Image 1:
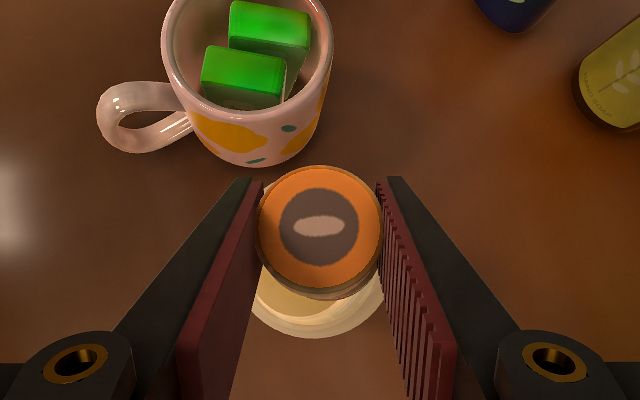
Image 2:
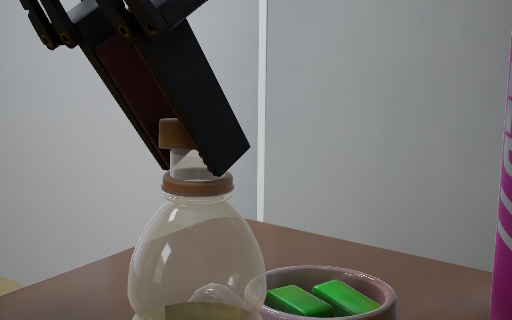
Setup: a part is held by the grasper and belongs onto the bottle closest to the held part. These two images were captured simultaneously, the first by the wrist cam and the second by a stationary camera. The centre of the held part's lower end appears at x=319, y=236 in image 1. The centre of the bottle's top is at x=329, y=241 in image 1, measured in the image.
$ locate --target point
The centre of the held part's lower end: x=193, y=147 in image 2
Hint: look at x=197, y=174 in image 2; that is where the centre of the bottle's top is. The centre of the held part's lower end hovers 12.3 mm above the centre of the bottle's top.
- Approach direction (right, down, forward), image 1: [-0.10, 0.18, 0.98]
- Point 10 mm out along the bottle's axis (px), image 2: x=197, y=154
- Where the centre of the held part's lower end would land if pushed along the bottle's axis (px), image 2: x=192, y=173
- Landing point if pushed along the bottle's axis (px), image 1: x=315, y=241
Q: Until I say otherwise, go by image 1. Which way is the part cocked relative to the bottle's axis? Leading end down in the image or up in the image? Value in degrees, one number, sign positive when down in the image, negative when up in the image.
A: 5.0
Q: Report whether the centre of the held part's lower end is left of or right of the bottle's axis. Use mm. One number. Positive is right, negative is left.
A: -4.2
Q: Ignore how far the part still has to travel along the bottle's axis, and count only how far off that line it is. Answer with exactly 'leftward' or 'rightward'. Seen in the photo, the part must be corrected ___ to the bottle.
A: rightward
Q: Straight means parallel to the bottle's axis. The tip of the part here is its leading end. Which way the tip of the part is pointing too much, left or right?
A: It points too much to the right.
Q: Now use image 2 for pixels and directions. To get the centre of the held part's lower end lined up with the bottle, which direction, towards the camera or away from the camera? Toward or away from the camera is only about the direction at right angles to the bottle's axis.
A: Towards
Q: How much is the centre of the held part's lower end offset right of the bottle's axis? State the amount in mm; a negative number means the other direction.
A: -2.4
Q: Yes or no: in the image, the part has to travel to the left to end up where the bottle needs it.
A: No
